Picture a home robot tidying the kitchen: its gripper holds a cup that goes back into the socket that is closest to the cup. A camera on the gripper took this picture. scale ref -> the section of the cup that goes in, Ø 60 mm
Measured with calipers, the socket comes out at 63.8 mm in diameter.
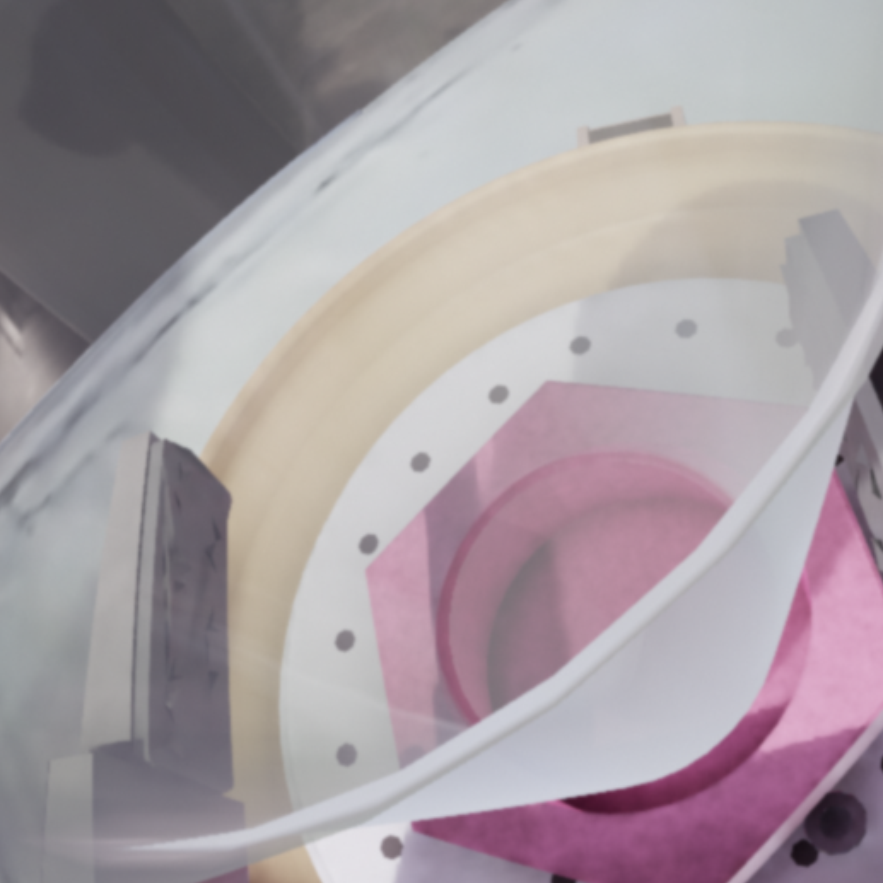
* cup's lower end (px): (603, 613)
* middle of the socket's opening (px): (614, 617)
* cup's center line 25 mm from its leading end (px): (563, 566)
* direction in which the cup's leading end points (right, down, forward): [0.23, 0.36, 0.90]
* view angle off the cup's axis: 19 degrees
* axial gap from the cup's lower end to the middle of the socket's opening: 5 mm
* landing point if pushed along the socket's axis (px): (611, 621)
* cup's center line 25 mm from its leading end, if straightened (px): (556, 560)
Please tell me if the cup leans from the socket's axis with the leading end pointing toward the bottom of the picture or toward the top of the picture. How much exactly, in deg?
2 degrees up
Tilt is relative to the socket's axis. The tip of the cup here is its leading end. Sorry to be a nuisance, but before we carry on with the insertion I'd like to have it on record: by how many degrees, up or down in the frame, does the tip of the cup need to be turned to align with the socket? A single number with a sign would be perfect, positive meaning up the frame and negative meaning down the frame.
-2°
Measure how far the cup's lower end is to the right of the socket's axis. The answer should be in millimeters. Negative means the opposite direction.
0
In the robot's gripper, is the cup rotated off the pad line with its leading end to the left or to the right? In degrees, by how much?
1 degree right
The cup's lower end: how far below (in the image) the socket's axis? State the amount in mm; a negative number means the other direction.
1
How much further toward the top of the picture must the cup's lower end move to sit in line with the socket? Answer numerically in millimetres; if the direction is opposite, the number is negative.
1
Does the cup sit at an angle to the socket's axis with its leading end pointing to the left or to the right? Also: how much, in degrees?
2 degrees left
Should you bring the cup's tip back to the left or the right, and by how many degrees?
The right, 2°
